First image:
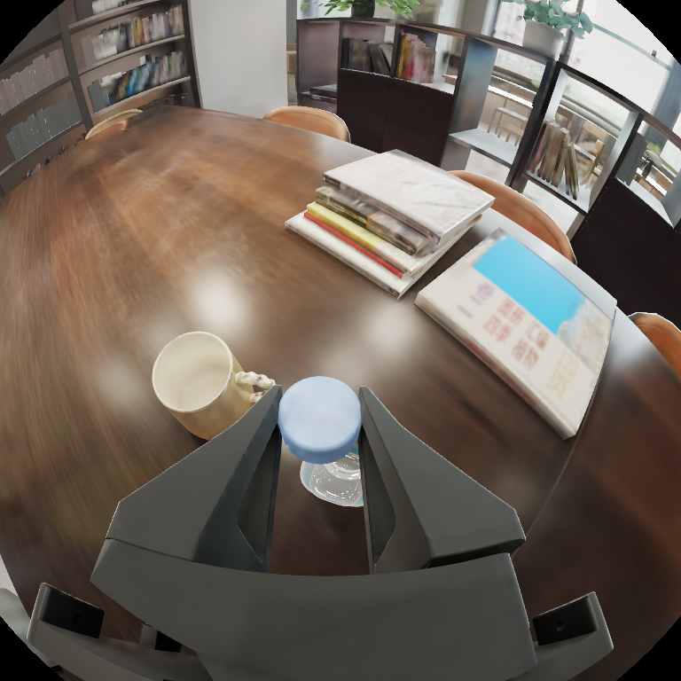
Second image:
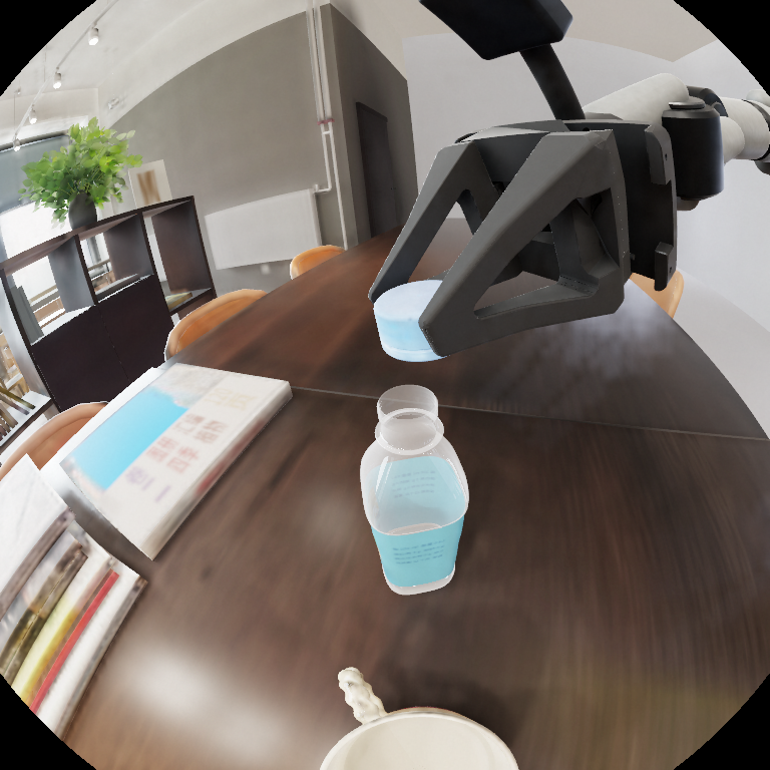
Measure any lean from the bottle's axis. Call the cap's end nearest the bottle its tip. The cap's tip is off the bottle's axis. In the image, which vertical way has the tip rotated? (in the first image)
Down

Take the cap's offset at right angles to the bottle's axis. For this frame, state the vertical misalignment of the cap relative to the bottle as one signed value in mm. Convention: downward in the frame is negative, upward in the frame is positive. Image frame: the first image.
-1 mm

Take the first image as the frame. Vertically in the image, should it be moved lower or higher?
Higher

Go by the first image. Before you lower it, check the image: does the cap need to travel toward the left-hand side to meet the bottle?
No
